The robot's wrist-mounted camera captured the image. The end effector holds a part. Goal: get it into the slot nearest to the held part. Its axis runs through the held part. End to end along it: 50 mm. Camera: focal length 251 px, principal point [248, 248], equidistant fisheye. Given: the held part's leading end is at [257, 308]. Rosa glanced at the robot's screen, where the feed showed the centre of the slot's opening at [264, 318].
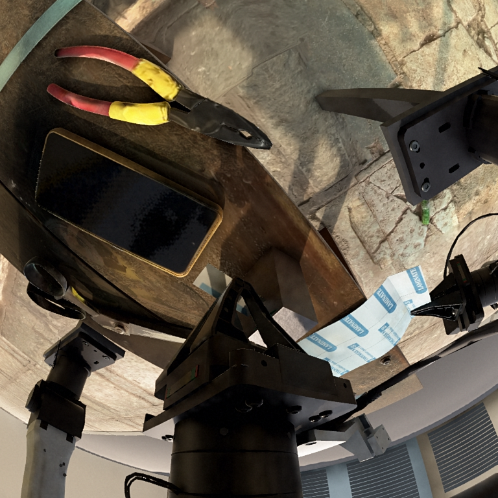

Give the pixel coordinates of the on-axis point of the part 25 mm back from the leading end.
[229, 291]
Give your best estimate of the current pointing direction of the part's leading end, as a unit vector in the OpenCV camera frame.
[0.80, 0.55, 0.24]
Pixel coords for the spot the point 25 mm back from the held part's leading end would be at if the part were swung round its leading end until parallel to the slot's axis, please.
[228, 294]
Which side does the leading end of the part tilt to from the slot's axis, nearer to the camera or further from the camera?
nearer
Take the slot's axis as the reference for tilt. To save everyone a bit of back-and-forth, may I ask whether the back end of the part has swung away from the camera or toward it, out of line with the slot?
Away
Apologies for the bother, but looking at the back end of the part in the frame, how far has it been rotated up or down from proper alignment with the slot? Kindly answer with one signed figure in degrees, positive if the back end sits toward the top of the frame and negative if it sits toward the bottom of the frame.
+6°
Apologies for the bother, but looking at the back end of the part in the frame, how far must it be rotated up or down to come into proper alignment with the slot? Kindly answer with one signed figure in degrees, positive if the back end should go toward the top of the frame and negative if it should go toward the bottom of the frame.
-6°
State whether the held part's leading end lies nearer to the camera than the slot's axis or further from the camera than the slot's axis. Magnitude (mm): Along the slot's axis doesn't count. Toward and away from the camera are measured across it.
15.4 mm further
